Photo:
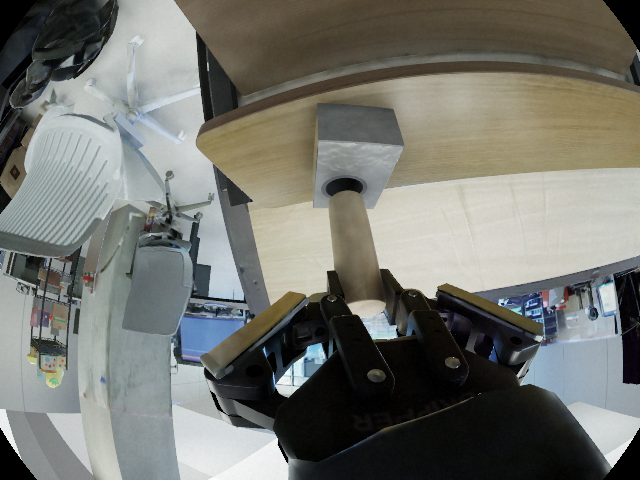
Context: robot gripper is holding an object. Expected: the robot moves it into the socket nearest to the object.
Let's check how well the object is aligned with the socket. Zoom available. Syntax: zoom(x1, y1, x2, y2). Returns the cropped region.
zoom(210, 110, 450, 350)
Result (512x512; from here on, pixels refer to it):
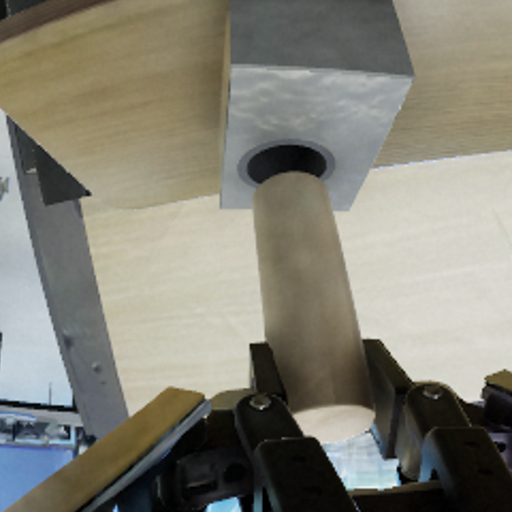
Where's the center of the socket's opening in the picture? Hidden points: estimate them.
(286, 168)
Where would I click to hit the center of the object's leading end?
(290, 199)
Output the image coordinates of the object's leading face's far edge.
(293, 226)
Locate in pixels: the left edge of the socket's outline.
(246, 171)
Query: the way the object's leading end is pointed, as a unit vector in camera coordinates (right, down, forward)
[-0.05, -0.79, 0.61]
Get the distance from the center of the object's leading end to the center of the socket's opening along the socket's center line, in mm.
13 mm
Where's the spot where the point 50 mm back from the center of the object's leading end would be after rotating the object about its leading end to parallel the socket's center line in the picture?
(299, 328)
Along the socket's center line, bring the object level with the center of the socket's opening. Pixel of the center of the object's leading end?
(288, 171)
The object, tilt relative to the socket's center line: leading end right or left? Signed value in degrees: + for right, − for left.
-4
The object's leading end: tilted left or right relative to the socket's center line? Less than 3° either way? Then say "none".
left
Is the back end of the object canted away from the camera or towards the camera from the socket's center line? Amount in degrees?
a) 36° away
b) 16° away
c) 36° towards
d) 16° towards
d
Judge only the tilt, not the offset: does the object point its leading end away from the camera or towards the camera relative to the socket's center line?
away
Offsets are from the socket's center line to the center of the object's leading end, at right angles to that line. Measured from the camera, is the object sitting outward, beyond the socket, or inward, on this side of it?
Outward
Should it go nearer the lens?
Yes
